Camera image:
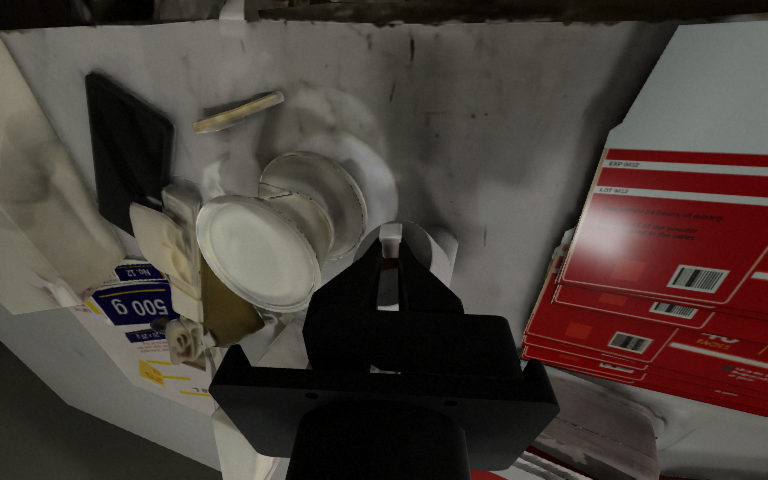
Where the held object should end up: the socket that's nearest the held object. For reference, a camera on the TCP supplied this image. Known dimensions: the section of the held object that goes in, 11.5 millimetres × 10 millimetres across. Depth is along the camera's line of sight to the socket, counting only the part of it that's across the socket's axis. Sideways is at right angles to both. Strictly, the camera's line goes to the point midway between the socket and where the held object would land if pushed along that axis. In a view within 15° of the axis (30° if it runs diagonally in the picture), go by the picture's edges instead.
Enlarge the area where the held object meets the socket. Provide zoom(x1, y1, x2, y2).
zoom(320, 220, 430, 330)
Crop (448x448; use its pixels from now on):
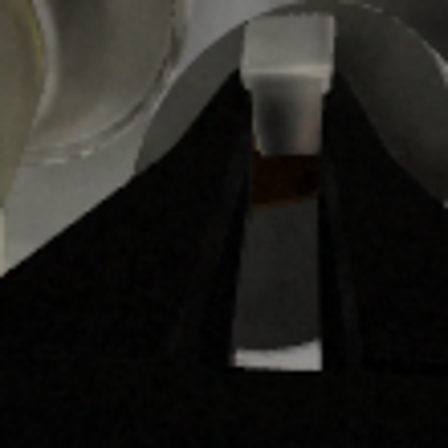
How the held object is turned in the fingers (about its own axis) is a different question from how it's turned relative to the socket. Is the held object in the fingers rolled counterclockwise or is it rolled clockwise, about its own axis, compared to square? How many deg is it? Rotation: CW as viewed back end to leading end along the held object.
clockwise, 1°
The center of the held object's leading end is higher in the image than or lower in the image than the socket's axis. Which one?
higher
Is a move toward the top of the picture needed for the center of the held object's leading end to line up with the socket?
no
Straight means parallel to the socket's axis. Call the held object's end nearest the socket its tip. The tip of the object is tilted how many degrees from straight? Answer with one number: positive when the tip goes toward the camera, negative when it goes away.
-19°
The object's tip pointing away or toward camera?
away
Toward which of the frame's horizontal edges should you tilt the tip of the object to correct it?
Toward the top edge
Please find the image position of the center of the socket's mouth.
(282, 166)
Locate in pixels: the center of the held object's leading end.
(289, 131)
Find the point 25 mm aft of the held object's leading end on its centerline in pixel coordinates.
(285, 48)
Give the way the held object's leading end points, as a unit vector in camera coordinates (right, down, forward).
[0.04, 0.49, 0.87]
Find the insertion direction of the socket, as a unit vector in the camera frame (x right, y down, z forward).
[0.49, 0.40, 0.77]
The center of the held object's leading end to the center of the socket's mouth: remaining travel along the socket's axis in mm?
5.6 mm
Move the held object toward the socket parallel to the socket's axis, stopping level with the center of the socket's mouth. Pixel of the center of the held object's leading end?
(306, 144)
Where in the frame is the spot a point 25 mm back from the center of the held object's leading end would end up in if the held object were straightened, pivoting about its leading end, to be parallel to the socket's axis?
(202, 64)
